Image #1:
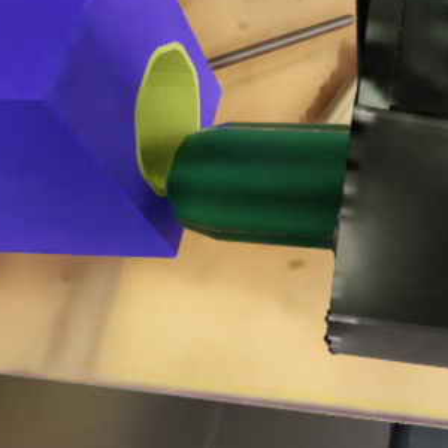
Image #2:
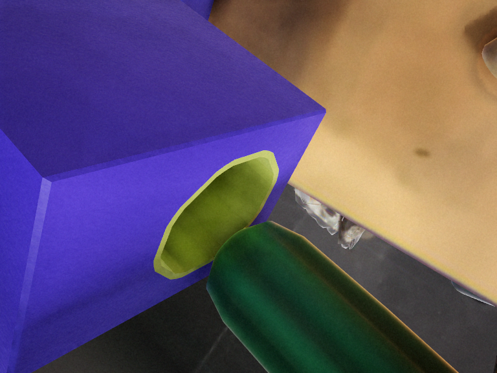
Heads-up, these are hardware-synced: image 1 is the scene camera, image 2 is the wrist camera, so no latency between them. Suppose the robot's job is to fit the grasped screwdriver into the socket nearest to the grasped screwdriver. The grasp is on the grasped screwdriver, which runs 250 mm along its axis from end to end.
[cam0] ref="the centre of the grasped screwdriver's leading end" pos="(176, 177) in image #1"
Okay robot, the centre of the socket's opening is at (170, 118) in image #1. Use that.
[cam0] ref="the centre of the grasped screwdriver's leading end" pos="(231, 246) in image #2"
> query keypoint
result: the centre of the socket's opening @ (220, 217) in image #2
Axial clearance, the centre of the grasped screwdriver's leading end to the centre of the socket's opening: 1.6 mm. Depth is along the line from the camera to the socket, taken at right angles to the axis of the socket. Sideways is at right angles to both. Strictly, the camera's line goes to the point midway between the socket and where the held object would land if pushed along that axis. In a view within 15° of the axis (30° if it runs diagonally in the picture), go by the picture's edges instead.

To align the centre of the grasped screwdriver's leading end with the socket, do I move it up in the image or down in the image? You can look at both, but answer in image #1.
up
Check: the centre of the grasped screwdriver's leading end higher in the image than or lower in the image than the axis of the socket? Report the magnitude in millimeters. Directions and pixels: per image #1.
lower, 11.6 mm
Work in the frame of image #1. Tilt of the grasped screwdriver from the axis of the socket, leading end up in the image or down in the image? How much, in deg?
up, 1°
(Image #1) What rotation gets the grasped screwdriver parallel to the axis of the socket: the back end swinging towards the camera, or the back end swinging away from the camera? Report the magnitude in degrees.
0°
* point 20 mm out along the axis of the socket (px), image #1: (270, 120)
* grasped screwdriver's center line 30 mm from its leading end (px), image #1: (327, 185)
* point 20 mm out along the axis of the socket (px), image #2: (300, 293)
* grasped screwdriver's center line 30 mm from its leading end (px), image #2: (344, 357)
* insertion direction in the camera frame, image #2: [-0.69, -0.62, 0.38]
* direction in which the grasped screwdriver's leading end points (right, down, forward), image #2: [-0.69, -0.63, 0.36]
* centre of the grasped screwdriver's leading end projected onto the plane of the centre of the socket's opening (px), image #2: (226, 241)
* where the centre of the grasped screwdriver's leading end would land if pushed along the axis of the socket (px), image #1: (168, 177)
